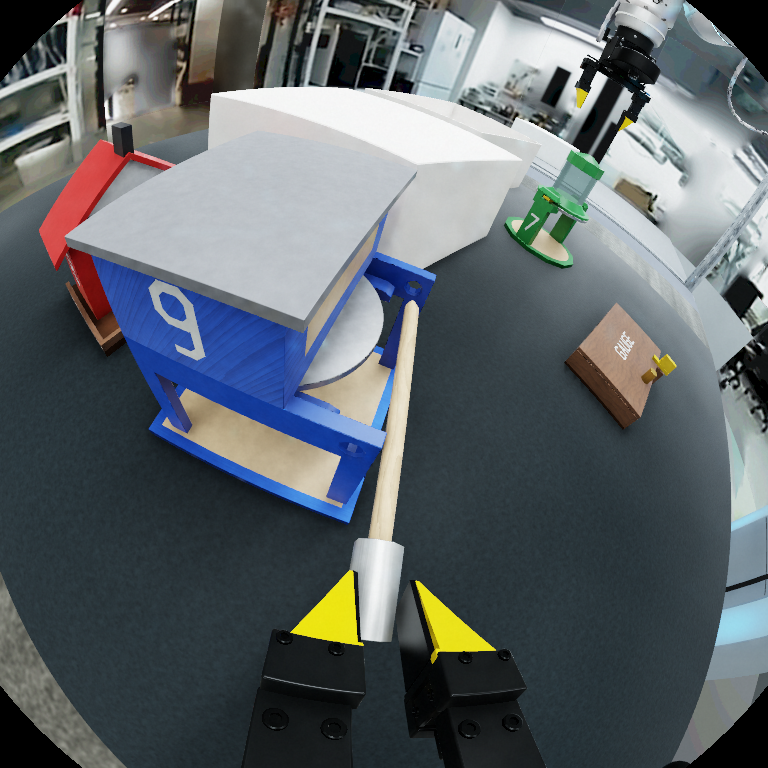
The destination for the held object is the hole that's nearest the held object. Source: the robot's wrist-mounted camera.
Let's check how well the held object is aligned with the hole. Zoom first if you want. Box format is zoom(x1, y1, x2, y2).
zoom(350, 240, 450, 340)
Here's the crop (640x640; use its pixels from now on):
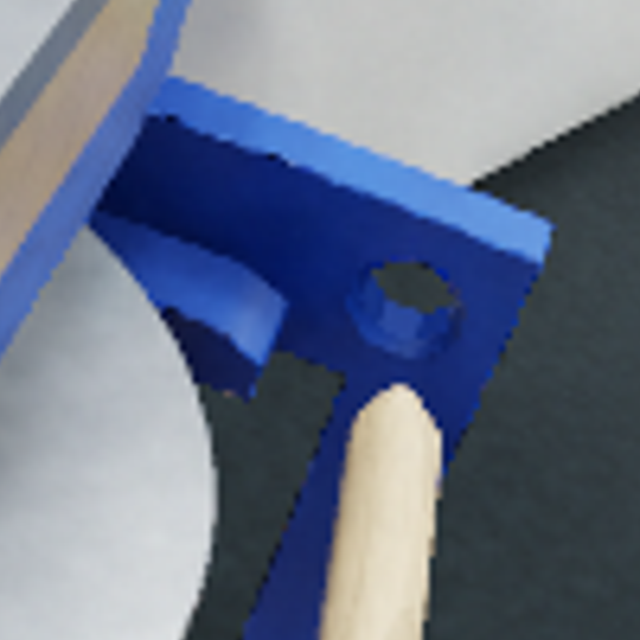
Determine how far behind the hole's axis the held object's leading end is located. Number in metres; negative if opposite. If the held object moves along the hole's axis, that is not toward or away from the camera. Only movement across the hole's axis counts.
-0.003
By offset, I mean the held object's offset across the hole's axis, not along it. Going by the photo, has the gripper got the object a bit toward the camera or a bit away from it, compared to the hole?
A bit toward the camera, 3 mm.
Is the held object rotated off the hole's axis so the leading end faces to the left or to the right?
Left
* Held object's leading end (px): [399, 400]
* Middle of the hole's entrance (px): [406, 307]
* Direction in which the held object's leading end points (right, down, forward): [0.14, -0.77, 0.62]
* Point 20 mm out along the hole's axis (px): [362, 423]
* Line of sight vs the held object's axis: 37 degrees
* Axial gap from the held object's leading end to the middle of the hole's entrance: 0.019 m
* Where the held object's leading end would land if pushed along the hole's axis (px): [440, 290]
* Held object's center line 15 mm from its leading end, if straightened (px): [363, 498]
